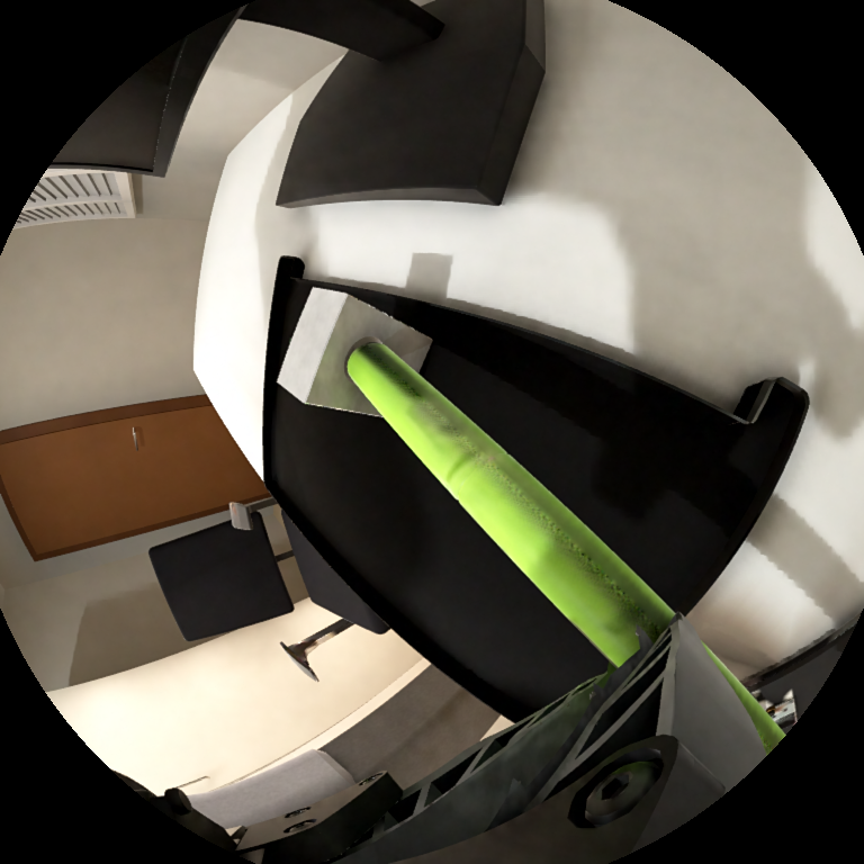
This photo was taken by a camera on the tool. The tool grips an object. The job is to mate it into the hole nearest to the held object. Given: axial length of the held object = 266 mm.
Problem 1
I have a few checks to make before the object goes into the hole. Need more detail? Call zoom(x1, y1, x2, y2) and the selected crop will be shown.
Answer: zoom(300, 230, 570, 500)
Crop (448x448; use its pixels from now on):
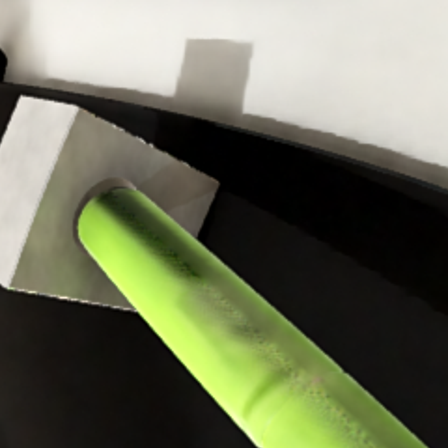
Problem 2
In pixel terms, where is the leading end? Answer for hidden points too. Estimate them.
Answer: (110, 218)
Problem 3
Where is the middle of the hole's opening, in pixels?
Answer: (108, 218)
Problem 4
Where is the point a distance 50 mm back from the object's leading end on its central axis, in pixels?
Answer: (232, 341)
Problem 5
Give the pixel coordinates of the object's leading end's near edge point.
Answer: (82, 205)
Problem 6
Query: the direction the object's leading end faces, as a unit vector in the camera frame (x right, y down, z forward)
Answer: [-0.58, -0.60, 0.55]
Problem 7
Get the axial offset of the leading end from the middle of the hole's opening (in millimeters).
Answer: 3 mm
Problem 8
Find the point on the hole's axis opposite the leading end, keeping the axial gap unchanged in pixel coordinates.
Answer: (114, 221)
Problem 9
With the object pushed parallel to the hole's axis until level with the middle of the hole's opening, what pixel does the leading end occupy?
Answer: (104, 216)
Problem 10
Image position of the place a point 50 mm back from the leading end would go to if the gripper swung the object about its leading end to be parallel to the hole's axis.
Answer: (273, 294)
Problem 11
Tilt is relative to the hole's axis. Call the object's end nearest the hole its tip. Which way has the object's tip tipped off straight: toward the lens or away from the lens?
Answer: Away from the lens, by 4.5°.
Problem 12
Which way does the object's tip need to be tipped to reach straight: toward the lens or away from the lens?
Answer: Toward the lens, by 4.5°.
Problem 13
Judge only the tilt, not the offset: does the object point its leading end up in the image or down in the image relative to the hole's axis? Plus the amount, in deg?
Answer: up, 12.9 deg
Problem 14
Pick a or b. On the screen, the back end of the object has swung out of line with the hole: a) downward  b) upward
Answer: a
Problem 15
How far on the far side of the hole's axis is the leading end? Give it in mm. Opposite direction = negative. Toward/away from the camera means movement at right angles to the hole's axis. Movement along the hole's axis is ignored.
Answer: -1
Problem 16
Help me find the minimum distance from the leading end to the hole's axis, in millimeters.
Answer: 2 mm
